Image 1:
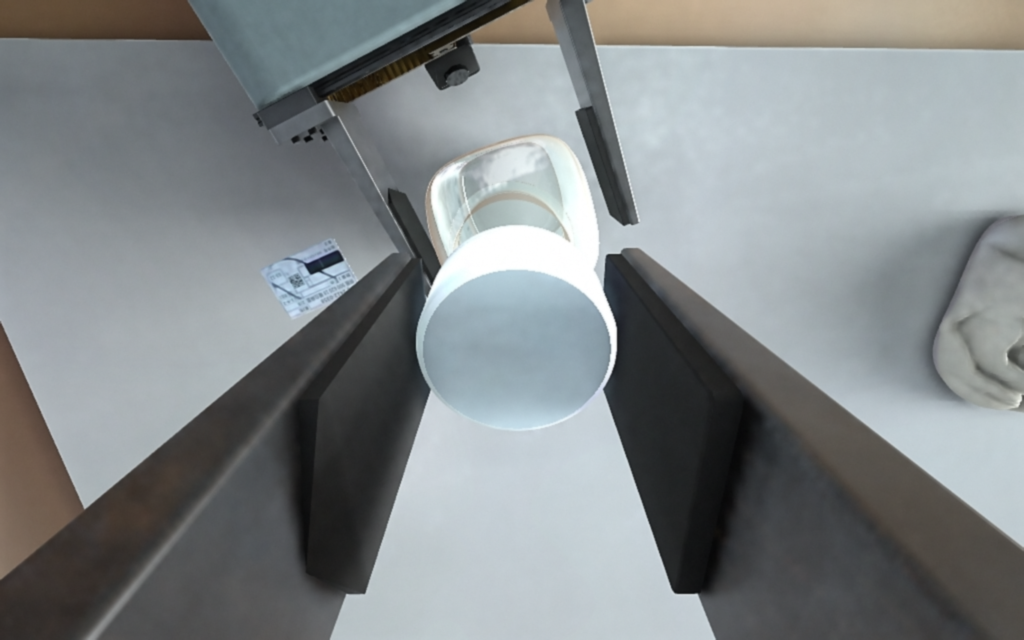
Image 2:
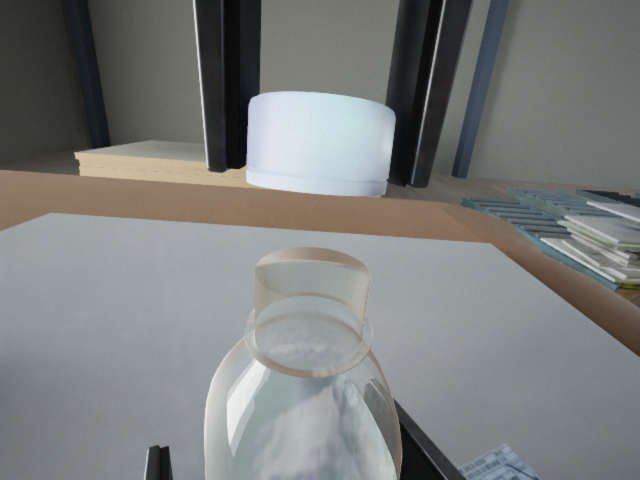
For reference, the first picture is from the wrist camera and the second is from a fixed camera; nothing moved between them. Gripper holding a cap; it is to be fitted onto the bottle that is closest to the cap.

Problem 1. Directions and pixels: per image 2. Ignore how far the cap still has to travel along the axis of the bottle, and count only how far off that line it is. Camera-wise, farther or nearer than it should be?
Farther

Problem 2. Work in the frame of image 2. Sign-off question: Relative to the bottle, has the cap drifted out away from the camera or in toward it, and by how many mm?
Out away from the camera, 4.7 mm

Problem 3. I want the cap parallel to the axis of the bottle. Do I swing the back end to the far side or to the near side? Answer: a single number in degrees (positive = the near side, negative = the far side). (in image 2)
7
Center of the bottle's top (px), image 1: [512, 262]
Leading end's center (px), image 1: [516, 307]
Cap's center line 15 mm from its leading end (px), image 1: [516, 341]
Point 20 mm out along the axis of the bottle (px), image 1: [513, 282]
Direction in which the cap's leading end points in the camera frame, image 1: [0.01, -0.47, 0.88]
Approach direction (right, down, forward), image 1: [-0.01, -0.36, 0.93]
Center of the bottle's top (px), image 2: [313, 269]
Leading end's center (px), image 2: [316, 186]
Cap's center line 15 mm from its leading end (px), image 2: [321, 128]
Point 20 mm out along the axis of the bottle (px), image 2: [318, 201]
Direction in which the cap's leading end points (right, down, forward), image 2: [-0.09, 0.96, 0.25]
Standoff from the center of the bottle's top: 23.1 mm
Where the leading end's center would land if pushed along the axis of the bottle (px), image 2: [311, 262]
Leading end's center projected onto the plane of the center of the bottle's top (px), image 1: [515, 278]

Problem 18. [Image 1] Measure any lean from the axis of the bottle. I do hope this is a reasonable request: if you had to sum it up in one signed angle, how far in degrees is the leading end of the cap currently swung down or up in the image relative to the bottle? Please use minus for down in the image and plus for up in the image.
+7°
